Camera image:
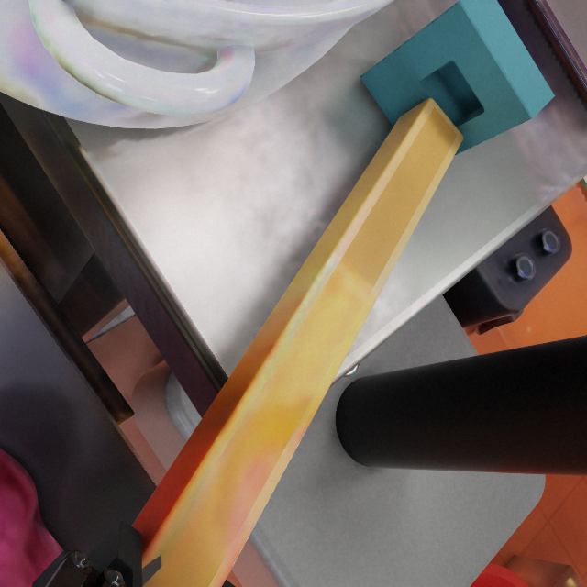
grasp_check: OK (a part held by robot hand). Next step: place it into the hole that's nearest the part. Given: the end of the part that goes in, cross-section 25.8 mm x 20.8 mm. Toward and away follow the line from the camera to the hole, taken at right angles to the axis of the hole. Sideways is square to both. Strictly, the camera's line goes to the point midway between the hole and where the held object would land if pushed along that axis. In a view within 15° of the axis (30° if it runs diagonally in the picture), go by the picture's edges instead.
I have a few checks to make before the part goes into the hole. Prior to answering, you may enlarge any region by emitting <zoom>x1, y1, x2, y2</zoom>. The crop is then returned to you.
<zoom>250, 0, 540, 290</zoom>
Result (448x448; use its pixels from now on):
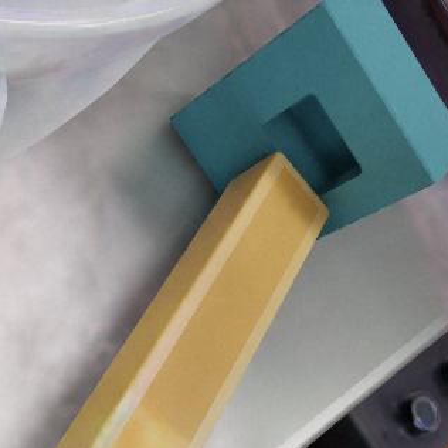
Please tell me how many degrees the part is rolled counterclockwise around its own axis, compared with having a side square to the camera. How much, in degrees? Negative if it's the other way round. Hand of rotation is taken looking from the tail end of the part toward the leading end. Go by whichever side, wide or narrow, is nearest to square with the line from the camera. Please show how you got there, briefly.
Across its leading end, its midline runs from x=255, y=163 to x=306, y=225
Square to the camera, that would run from x=245, y=174 to x=317, y=215
So it's rolled about 24° clockwise
So: -24
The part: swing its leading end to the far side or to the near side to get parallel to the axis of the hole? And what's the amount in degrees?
6 deg to the near side
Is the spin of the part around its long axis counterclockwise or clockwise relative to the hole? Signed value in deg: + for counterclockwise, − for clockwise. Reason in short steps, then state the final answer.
Across its leading end, its midline runs from x=255, y=163 to x=306, y=225
Matched to the hole, that would run from x=254, y=163 to x=306, y=224
So it's rolled about 0°
So: 0
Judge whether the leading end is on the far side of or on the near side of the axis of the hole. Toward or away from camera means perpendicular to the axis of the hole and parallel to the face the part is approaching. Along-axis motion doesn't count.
Far side
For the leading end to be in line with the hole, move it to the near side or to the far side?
Near side
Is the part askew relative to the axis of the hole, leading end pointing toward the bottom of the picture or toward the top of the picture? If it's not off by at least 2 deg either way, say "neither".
Up
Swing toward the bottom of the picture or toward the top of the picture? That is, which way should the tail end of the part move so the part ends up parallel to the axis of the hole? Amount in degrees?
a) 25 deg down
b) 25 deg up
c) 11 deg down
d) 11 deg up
d
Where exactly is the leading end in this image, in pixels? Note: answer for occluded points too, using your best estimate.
x=281, y=194
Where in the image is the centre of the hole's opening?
x=311, y=148
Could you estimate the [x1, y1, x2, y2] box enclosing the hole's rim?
[260, 91, 364, 201]
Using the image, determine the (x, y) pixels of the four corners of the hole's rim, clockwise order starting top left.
x=260, y=126, x=312, y=91, x=364, y=172, x=309, y=201
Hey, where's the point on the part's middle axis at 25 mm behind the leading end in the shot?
x=252, y=242
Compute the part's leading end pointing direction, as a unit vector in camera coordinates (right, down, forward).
[0.45, -0.70, 0.55]
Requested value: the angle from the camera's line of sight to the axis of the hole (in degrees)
40
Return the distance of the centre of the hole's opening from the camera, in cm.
31.2 cm
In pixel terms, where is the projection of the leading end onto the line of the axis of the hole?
x=305, y=153
